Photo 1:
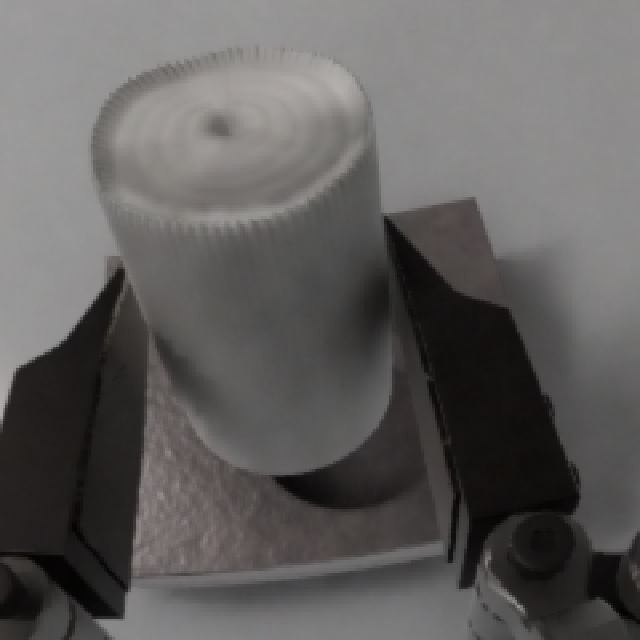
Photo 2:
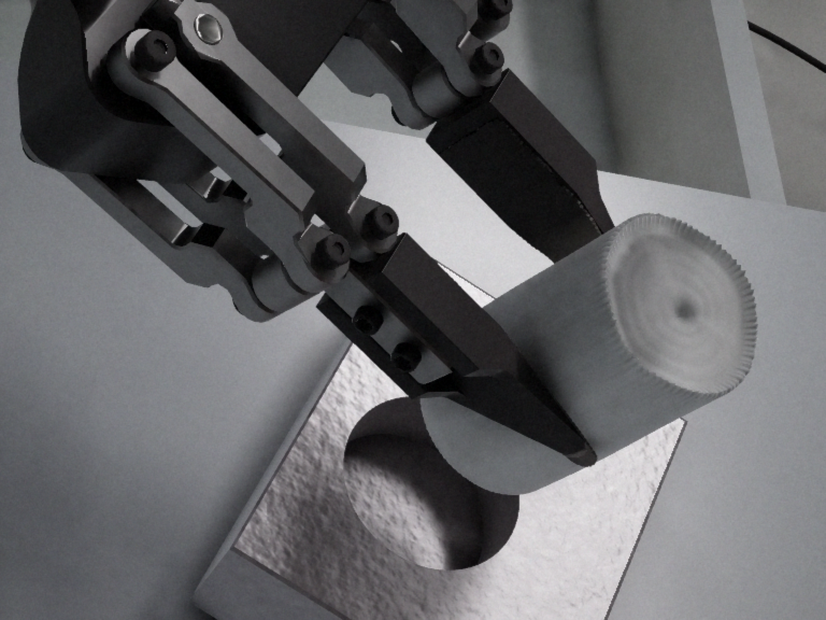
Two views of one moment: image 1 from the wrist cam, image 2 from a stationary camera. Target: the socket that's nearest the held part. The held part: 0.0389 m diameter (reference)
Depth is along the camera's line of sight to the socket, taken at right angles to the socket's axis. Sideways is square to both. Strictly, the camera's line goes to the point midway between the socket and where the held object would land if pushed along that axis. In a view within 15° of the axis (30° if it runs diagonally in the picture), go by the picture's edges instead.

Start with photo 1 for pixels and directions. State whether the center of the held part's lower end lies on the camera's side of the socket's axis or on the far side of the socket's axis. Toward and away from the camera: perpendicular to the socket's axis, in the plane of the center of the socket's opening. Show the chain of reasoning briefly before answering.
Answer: Photo 1: leading end at [288, 387], socket at [348, 413]
Photo 2: leading end at [490, 411], socket at [432, 481]
Let g be the gap along the axis, d the offset away from photo 1's camera, and s the offset to the right in photo 1
s ≈ -10.4 mm
In photo 1 it looks 6.0 mm out along the axis: 0.3 g + 0.95 d + 0.11 s = 6.0
In photo 2 it looks 19.1 mm out along the axis: 0.56 g + 0.23 d - 0.8 s = 19.1
Solving: g = 18.6 mm, d = 1.7 mm
Final answer: Far side
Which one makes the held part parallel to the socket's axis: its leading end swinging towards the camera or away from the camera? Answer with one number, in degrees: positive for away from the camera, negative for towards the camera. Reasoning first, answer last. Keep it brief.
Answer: If it were straight, the held part would be seen about 20° from end-on
It's seen about 32° from end-on
Its upper end leans 32 - 20 = 12° away from the camera, so its leading end points towards the camera
Final answer: 12
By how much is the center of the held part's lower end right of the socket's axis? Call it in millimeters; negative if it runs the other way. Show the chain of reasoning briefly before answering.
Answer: Leading end at [288, 387], socket at [348, 413]
Gap along the axis ≈ 18.7 mm
Pushed straight in, it lands at [297, 416]
Its miss has a component of 50.8 px left
Scale that way ≈ 4.89 px/mm
Offset = 50.8 / 4.89 = 10.4 mm
Final answer: -10.4
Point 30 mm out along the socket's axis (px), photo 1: [344, 362]
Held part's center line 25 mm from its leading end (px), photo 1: [269, 307]
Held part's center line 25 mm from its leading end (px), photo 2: [561, 370]
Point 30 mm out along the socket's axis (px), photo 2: [489, 421]
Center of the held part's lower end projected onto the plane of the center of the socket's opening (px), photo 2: [455, 448]
